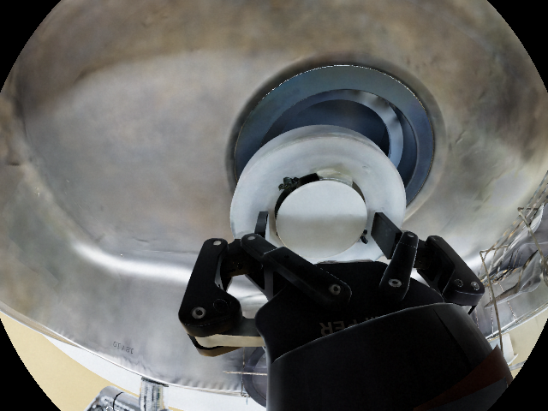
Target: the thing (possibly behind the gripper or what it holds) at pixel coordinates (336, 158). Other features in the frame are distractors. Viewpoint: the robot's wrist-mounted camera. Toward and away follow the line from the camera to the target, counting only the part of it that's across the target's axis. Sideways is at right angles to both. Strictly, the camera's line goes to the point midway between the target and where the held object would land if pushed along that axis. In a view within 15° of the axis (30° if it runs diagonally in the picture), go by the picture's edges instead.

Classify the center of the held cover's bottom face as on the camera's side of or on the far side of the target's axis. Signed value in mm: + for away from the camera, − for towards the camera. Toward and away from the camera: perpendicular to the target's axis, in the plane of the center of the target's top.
11.4

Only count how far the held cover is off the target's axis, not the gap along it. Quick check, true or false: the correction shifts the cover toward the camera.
True

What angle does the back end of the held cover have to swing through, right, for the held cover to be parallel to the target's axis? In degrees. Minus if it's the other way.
-5.2

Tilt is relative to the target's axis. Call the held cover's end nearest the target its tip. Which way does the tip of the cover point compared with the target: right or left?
Left

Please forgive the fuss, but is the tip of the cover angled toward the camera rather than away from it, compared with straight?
No

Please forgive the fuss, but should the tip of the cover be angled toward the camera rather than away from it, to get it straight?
Yes

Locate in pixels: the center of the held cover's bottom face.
x=320, y=211

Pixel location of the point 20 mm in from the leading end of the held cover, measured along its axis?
x=325, y=225

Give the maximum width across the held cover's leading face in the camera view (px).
163 px

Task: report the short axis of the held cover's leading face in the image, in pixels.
142 px

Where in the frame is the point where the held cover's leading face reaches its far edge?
x=338, y=265

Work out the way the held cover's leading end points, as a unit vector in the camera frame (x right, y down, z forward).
[0.03, -0.50, 0.86]

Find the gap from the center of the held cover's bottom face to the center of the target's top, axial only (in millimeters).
51.6 mm

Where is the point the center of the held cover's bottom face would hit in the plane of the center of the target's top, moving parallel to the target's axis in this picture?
x=313, y=174

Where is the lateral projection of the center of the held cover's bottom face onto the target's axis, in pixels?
x=349, y=193

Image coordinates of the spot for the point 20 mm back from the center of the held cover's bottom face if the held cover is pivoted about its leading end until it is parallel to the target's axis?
x=324, y=230

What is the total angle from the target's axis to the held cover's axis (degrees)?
15.6 deg

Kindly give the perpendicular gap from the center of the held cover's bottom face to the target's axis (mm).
29.1 mm
